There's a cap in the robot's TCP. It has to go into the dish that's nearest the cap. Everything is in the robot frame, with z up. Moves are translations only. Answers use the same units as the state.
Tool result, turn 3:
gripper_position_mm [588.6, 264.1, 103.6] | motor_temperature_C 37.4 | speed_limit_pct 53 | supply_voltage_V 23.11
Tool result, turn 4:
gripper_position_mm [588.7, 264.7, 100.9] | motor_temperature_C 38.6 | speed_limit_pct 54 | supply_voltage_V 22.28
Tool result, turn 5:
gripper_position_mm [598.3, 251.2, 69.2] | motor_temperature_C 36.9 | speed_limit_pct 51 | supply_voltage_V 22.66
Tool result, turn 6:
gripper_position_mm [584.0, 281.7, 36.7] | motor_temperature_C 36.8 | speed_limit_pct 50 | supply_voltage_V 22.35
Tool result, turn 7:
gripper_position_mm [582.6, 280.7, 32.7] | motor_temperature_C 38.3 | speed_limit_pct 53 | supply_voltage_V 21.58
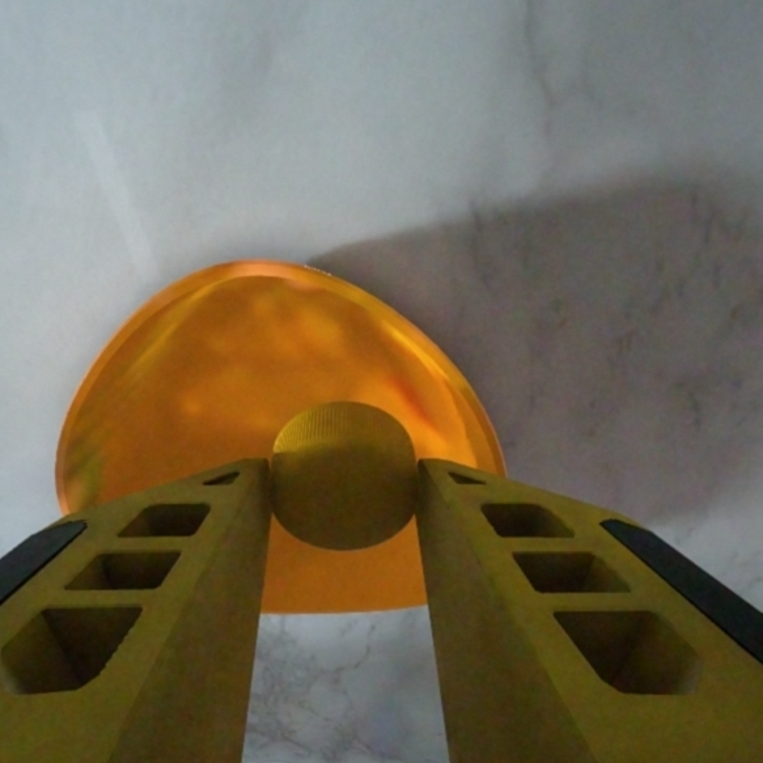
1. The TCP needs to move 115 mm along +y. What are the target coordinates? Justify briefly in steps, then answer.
Now at [582.6, 280.7, 32.7]
Move by [0.0, 115.0, 0.0]
x: 582.6 + 0.0 = 582.6
y: 280.7 + 115.0 = 395.7
z: 32.7 + 0.0 = 32.7
Answer: [582.6, 395.7, 32.7]
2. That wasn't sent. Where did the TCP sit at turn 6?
[584.0, 281.7, 36.7]
